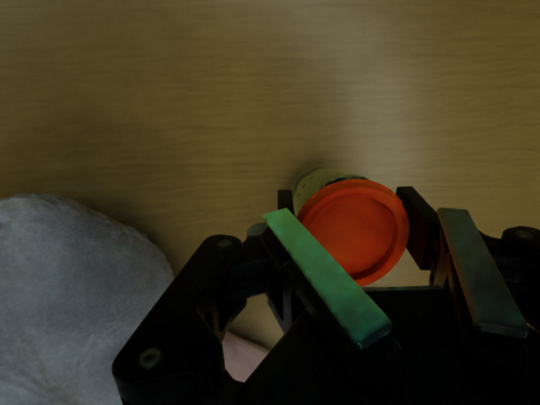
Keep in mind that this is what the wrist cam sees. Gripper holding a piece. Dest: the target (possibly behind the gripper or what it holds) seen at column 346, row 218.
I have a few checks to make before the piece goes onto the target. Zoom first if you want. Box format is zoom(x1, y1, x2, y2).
zoom(230, 130, 460, 360)
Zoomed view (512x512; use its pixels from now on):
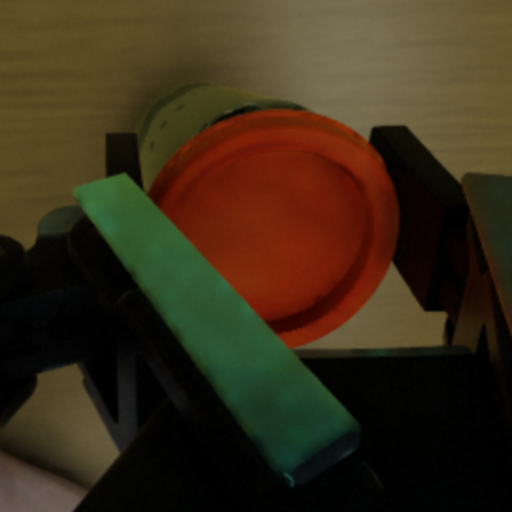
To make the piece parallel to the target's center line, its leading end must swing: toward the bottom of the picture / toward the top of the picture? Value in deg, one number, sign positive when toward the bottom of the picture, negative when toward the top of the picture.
7
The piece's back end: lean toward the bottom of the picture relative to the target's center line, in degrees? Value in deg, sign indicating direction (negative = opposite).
7
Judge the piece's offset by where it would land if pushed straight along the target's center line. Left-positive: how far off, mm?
6 mm
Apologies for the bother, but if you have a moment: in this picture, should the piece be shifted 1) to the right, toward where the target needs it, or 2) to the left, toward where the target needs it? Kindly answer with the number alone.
1
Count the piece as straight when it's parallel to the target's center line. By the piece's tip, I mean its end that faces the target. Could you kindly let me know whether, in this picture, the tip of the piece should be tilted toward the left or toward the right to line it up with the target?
The tip should be tilted toward the left.
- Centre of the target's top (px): (259, 196)
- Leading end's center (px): (265, 230)
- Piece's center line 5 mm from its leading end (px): (271, 241)
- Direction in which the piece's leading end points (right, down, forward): [-0.02, -0.37, 0.93]
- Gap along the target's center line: 23 mm
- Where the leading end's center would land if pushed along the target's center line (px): (232, 197)
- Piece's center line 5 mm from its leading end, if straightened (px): (274, 238)
